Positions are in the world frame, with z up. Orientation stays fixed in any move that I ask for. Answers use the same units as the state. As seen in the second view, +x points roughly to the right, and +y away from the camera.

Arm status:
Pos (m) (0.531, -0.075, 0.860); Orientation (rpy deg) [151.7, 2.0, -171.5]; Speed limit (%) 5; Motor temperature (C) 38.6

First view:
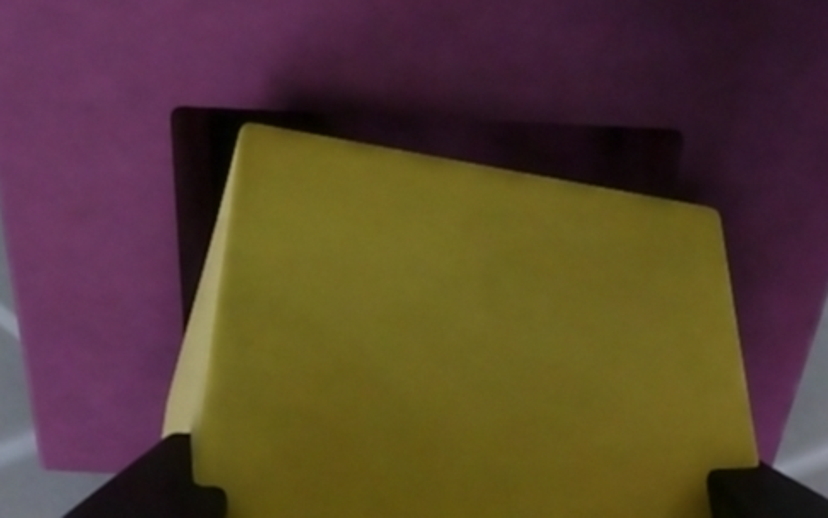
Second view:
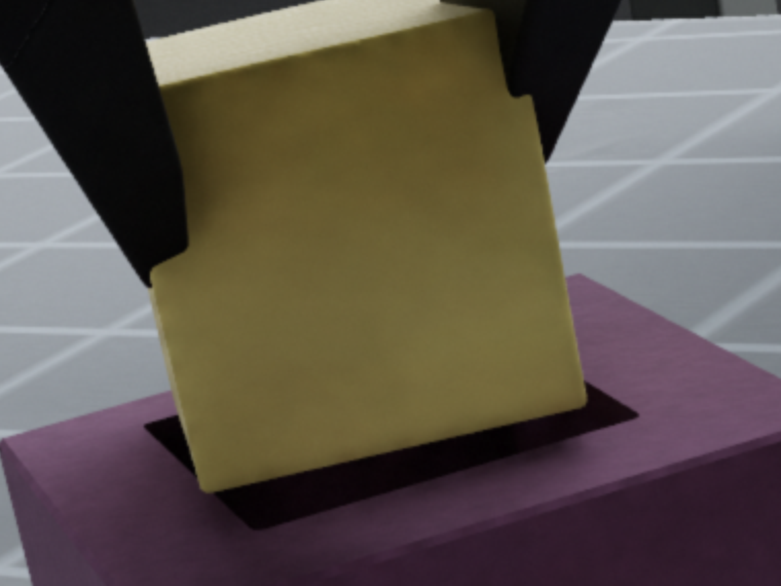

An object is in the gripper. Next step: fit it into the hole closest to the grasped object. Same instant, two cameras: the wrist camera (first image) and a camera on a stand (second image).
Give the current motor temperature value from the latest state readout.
38.6 C
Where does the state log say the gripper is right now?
(0.531, -0.075, 0.860)
